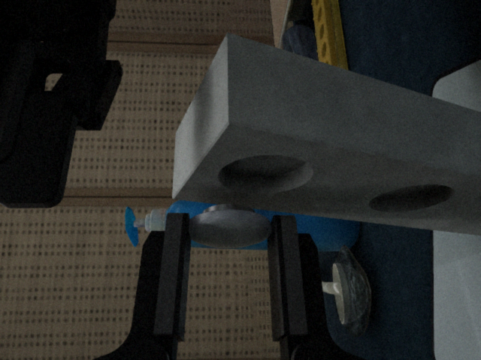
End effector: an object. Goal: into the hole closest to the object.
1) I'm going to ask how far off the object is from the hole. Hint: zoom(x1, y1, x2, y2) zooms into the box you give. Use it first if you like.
zoom(140, 70, 380, 310)
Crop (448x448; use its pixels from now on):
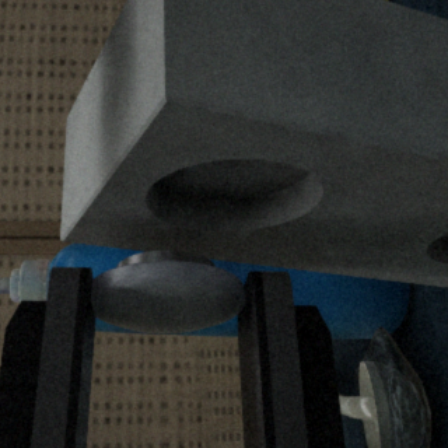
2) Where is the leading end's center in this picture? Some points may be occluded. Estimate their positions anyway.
(166,269)
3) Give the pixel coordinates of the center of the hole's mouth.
(233,199)
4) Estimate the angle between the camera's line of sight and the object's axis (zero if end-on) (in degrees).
68°
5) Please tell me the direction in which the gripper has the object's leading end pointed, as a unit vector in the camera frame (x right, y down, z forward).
[-0.02, -0.89, 0.46]
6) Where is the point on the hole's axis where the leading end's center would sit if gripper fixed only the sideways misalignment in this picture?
(235,235)
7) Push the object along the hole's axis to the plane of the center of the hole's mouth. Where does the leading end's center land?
(165,237)
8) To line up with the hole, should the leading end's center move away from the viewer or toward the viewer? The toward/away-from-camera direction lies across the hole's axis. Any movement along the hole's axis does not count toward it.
Toward
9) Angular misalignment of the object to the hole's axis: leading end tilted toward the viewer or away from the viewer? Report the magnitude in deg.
Away, 4°
